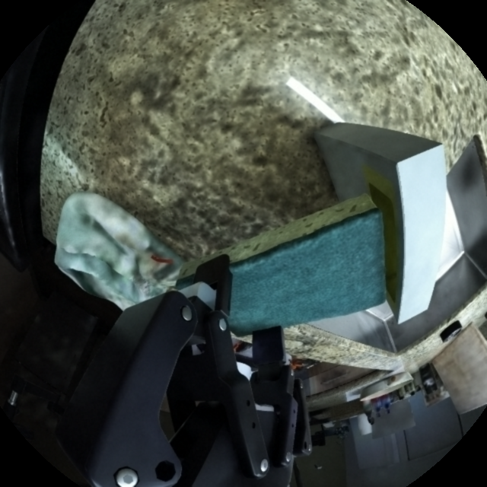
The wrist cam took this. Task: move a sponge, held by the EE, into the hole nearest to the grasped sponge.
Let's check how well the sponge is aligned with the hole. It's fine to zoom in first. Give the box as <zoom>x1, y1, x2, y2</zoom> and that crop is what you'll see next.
<zoom>210, 140, 450, 380</zoom>
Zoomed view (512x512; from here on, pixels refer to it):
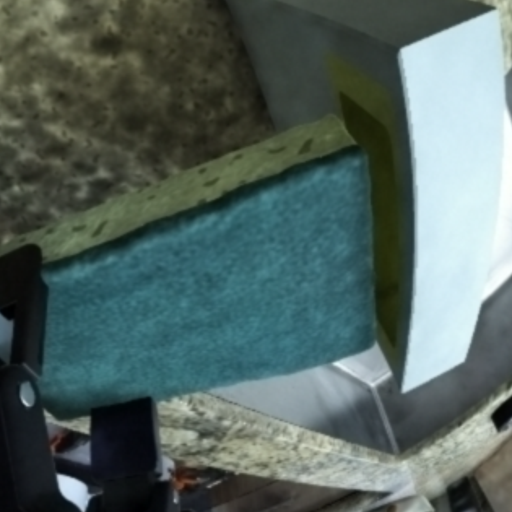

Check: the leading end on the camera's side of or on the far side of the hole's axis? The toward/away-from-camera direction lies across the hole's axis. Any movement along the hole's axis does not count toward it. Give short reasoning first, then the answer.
Leading end at (368, 243), hole at (377, 237)
Gap along the axis ≈ 2.0 mm
Pushed straight in, it lands at (374, 240)
Its miss has a component of 3.7 px away from the camera
Scale that way ≈ 1.12 px/mm
Offset = 3.7 / 1.12 = 3.3 mm
Answer: far side

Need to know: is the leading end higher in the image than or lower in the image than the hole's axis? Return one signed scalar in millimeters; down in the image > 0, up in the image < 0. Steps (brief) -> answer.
Leading end at (368, 243), hole at (377, 237)
Gap along the axis ≈ 2.0 mm
Pushed straight in, it lands at (374, 240)
Its miss has a component of 1.9 px down in the image
Scale that way ≈ 3.93 px/mm
Offset = 1.9 / 3.93 = 0.5 mm
Answer: 0.5

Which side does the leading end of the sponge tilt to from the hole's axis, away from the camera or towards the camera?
towards

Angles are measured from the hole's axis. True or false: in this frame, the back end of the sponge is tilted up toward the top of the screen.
True
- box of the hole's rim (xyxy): [339, 91, 398, 346]
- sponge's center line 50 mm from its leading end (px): (192, 302)
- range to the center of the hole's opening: 11.6 cm
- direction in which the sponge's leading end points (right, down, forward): [0.85, -0.33, -0.41]
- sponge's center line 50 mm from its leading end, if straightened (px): (193, 316)
